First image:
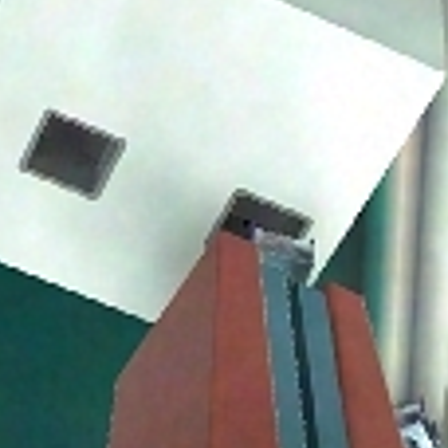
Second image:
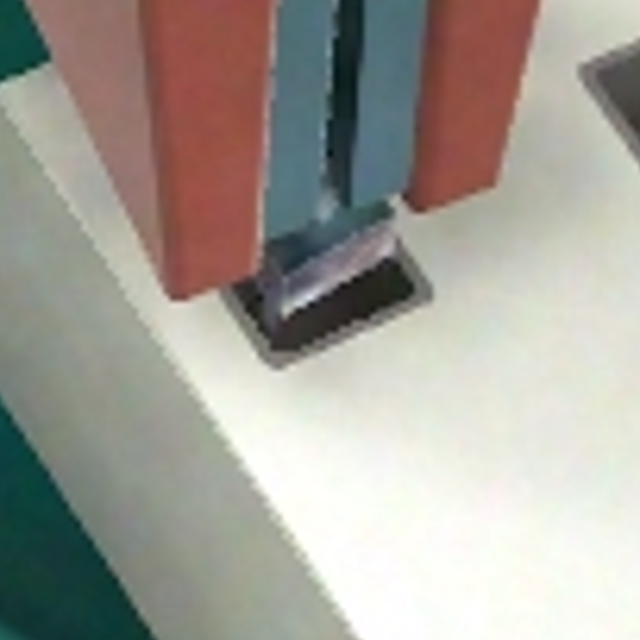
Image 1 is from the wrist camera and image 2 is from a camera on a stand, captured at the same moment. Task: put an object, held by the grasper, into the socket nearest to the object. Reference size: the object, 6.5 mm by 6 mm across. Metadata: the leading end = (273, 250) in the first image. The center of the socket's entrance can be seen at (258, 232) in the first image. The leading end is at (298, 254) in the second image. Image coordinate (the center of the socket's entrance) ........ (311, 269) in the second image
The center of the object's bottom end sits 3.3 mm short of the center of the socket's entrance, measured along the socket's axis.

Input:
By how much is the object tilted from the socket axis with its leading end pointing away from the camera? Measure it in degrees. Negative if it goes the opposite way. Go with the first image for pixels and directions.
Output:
+2
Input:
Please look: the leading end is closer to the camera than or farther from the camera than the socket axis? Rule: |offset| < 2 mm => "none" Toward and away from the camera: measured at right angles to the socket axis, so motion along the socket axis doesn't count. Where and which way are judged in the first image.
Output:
none
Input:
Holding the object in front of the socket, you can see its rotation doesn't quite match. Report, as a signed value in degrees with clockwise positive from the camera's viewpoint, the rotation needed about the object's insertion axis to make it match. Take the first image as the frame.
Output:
+5 degrees
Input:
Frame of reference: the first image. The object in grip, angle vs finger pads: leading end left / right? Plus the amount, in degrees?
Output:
Unclear from this view: probably between 16 degrees left and 20 degrees right. I'd look again from closer, or from another side.
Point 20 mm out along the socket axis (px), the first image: (248, 362)
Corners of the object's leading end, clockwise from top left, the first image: (251, 220), (313, 239), (294, 280), (232, 262)
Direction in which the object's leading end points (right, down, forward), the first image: [0.02, -0.55, 0.84]
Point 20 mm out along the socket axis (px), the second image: (327, 13)
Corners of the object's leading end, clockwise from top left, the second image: (205, 246), (324, 178), (391, 263), (271, 331)
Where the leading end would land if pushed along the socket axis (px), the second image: (295, 295)
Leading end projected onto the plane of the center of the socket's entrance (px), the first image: (274, 231)
